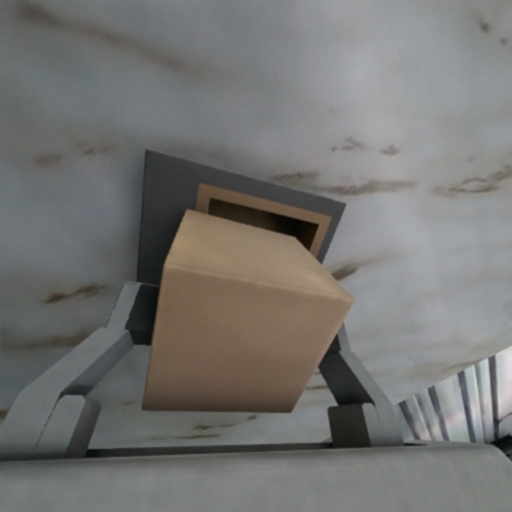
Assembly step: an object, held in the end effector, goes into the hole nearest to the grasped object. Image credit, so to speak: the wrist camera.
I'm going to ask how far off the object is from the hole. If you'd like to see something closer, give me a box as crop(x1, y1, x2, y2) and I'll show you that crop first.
crop(90, 140, 350, 400)
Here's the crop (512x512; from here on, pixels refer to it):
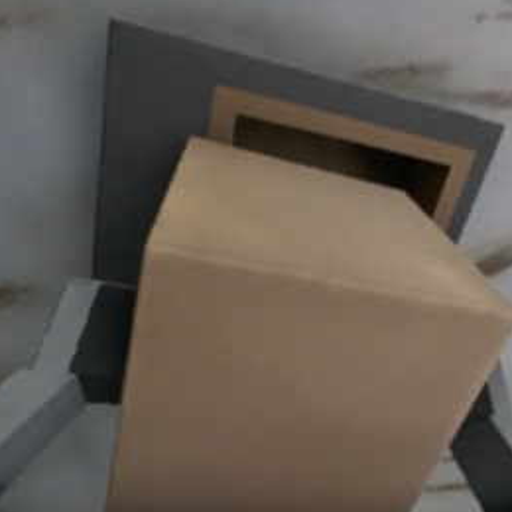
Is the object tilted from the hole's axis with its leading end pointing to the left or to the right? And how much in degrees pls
0°
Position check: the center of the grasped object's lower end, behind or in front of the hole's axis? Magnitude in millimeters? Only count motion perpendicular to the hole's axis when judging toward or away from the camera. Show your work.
Leading end at (277, 259), hole at (322, 241)
Gap along the axis ≈ 1.5 mm
Pushed straight in, it lands at (277, 257)
Its miss has a component of 6.5 px away from the viewer
Scale that way ≈ 2.99 px/mm
Offset = 6.5 / 2.99 = 2.2 mm
So: behind, 2.2 mm
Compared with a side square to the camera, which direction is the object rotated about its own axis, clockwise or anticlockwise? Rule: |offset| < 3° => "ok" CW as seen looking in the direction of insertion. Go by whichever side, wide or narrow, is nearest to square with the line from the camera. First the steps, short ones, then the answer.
Across its leading end, its midline runs from (171, 239) to (370, 277)
Square to the camera, that would run from (171, 272) to (376, 248)
So it's rolled about 20° clockwise
So: clockwise
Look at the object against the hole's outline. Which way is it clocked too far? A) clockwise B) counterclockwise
A
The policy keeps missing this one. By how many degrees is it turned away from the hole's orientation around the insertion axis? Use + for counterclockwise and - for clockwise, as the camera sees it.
-2°
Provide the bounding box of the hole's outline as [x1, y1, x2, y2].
[199, 112, 452, 338]
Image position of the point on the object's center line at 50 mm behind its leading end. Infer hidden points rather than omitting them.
(291, 387)
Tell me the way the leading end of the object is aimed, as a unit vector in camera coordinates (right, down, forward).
[-0.16, -0.42, 0.89]
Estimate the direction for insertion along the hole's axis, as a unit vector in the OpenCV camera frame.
[-0.15, -0.39, 0.91]
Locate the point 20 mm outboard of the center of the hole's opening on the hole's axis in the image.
(332, 274)
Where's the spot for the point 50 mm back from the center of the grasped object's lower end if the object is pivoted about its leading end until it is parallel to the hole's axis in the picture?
(287, 381)
